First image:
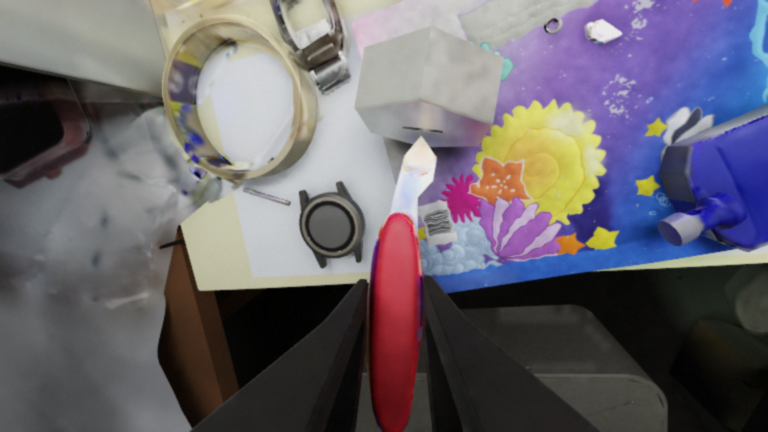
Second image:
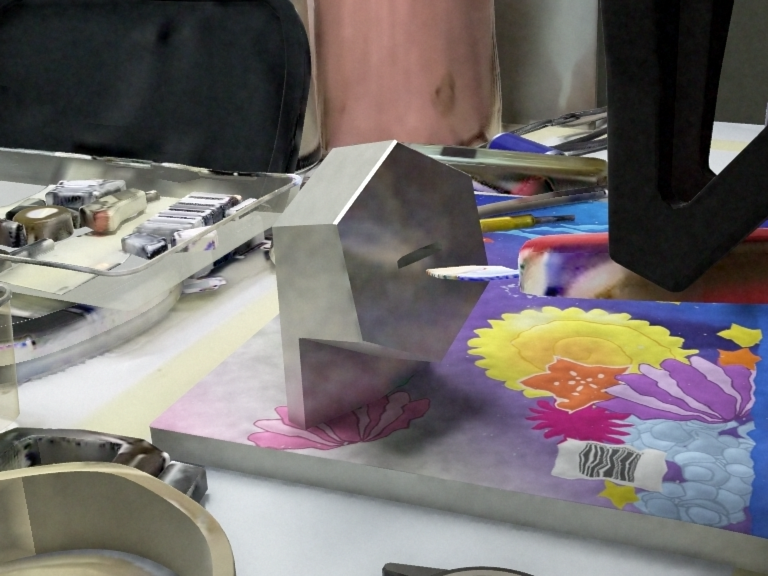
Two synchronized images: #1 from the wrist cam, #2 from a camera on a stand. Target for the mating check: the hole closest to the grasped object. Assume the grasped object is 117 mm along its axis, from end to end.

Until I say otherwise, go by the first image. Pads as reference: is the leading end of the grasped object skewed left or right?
Right
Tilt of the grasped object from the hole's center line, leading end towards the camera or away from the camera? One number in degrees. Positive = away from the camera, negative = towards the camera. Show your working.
If it were straight, the grasped object would be seen about 74° from end-on
It's seen about 75° from end-on
Its back end leans 75 - 74 = 1° away from the camera, so its leading end points towards the camera
So: -1
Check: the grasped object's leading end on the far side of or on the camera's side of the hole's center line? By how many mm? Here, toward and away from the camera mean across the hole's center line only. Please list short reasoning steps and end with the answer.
The first image: leading end at [421, 135], hole at [422, 129]
The second image: leading end at [426, 271], hole at [420, 254]
Let g be the gap along the axis, d the offset away from the first image's camera, and s the offset to the right in the first image
s ≈ 0.2 mm
In the first image it looks 2.4 mm out along the axis: 0.96 g + 0.3 d = 2.4
In the second image it looks 4.1 mm across the axis (down is positive): 0.98 d - 0.18 s = 4.1
Solving: g = 1.2 mm, d = 4.2 mm
So: Far side, 4.2 mm
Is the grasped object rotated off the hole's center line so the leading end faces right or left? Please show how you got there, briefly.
Leading end at [421, 135]
50 mm back along its center line: [410, 261]
If it were straight, that would be at [400, 260]
The difference has a component of 9.5 px right
At about 2.53 px/mm, that's 9.5 / 2.53 = 3.8 mm
Its back end leans asin(3.8 / 50) = 4° that way, so its leading end points left
So: Left
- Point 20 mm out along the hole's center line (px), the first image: [413, 181]
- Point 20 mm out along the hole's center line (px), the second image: [485, 253]
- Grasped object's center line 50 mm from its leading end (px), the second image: [621, 271]
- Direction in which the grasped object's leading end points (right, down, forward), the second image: [-0.75, -0.01, 0.66]
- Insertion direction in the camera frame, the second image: [-0.69, -0.01, 0.72]
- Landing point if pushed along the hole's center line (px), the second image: [423, 271]
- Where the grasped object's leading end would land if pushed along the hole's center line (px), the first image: [422, 132]
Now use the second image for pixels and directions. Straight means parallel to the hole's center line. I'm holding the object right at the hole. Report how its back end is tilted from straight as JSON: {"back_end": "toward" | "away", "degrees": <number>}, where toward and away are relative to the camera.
{"back_end": "away", "degrees": 4}
